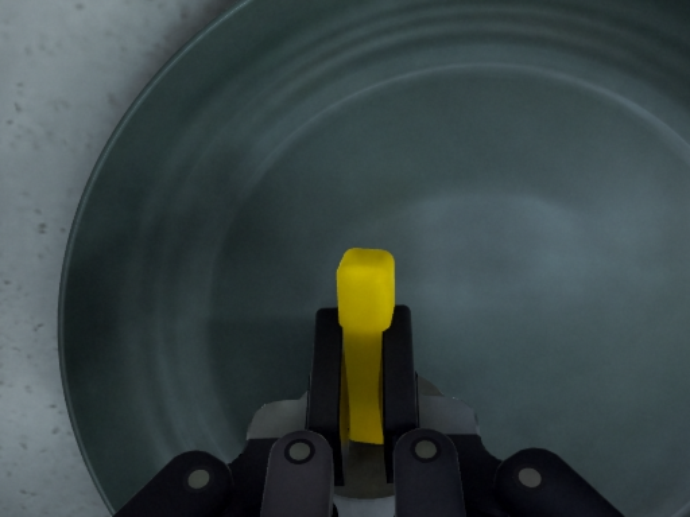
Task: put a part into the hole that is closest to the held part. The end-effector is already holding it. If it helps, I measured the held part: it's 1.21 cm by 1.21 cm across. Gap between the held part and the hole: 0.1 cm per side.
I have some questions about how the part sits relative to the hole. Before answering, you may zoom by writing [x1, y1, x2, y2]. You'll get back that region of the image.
[200, 240, 420, 460]
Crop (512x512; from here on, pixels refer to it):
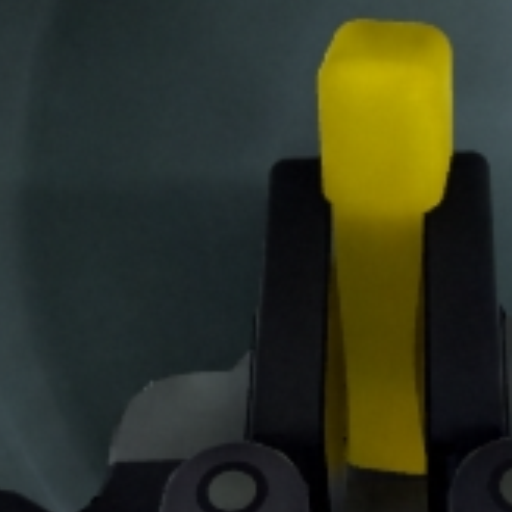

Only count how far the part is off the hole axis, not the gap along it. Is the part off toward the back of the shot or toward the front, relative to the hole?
Toward the front

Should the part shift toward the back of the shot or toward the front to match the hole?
Toward the back

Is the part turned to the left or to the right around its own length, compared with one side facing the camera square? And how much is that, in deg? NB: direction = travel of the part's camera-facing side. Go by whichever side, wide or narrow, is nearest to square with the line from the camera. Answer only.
left, 11 degrees

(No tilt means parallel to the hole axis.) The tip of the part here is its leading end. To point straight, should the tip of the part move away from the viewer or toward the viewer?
away

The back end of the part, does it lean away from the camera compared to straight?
Yes

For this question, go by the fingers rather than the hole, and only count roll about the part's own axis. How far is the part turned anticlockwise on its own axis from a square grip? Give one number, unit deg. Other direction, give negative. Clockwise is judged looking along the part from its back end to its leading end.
-10

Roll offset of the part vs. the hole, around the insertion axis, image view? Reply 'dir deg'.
cw 9

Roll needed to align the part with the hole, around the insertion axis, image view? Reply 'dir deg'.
ccw 9

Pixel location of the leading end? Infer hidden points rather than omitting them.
(396, 443)

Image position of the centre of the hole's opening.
(395, 431)

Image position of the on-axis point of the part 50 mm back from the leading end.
(385, 66)

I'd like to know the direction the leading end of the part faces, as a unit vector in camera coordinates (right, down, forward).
[0.04, 0.86, 0.50]

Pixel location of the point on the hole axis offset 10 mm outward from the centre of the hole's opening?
(387, 372)

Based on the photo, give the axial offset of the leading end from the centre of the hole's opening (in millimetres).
2 mm

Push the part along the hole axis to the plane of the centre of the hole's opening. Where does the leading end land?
(398, 456)

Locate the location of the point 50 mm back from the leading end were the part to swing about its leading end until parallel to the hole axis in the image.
(354, 97)
